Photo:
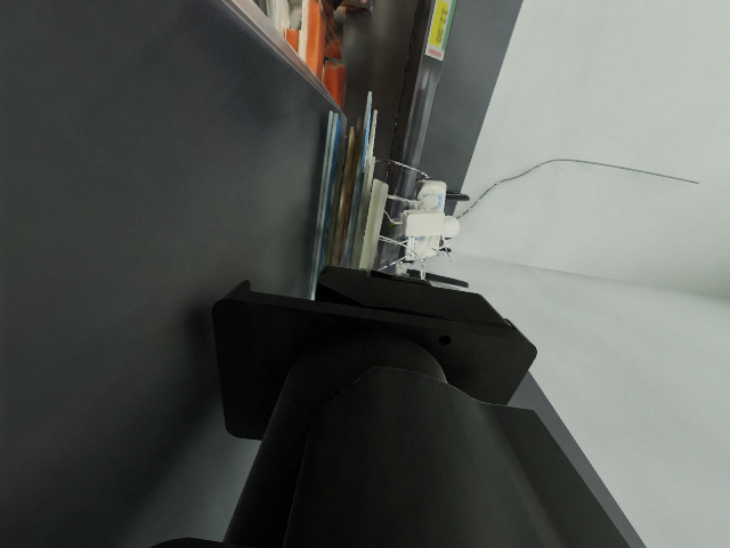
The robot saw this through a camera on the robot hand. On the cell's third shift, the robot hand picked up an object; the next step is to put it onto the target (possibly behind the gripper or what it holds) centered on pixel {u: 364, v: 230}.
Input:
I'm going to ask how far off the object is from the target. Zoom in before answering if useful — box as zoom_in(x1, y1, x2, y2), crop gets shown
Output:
zoom_in(150, 90, 450, 390)
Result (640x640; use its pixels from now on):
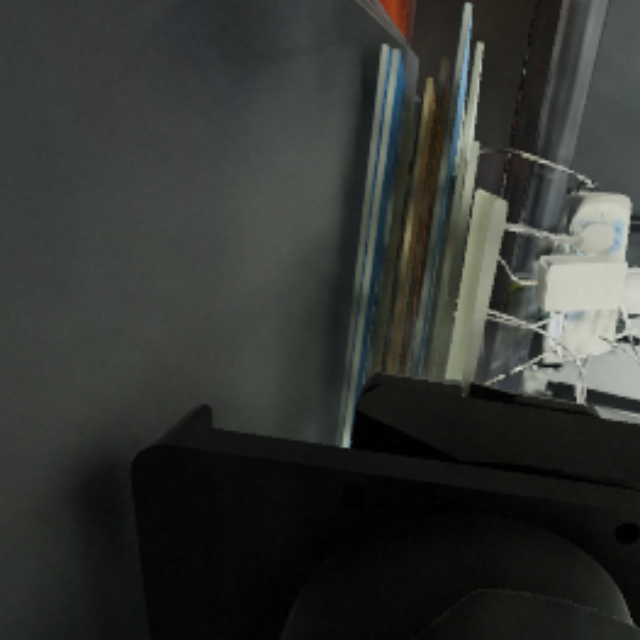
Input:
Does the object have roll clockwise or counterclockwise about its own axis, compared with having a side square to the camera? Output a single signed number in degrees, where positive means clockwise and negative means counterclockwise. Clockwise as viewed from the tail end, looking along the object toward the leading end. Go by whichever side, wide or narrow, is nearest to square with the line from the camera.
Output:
-16.1
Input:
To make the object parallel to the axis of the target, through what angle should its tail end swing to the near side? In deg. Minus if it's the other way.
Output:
+0.5
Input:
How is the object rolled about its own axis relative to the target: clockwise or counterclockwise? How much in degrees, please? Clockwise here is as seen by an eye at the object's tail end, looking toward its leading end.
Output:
counterclockwise, 17.3°
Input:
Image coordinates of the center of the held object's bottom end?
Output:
(458, 331)
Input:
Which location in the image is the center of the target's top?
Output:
(456, 298)
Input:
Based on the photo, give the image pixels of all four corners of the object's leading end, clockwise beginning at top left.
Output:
(476, 188), (493, 198), (429, 568), (445, 381)
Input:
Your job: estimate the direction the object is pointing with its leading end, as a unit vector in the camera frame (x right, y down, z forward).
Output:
[-0.99, -0.15, -0.05]
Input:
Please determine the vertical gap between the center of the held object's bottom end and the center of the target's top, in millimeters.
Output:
4 mm
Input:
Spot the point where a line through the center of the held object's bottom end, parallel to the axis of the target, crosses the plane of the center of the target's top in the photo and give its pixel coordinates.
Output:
(451, 330)
